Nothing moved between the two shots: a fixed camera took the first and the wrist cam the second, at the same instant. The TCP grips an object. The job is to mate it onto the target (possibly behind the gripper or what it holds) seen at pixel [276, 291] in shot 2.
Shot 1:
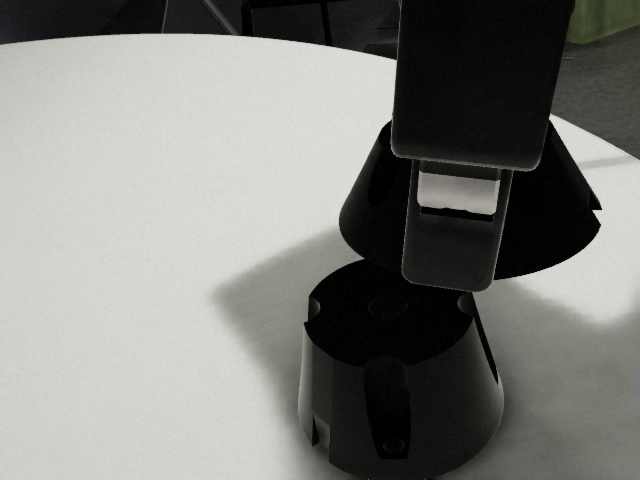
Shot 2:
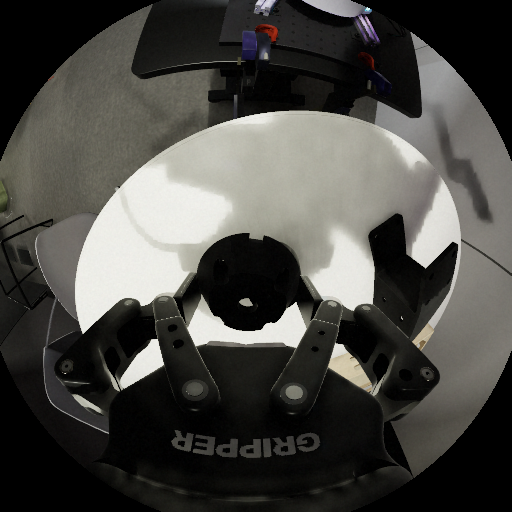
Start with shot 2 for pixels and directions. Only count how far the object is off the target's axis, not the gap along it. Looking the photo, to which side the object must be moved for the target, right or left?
Right
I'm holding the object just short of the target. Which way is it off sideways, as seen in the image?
Left.
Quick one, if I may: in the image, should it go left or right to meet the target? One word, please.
right
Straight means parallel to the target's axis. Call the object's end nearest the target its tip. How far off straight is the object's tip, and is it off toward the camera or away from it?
2°, away from the camera
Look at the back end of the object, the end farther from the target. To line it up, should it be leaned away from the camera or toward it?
Away
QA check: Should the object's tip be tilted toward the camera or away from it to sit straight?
The tip should be tilted 2° toward the camera.
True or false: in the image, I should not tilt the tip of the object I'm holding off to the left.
False
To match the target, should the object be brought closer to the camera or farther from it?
Farther
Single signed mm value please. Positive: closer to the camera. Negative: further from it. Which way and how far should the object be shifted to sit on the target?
-26.4
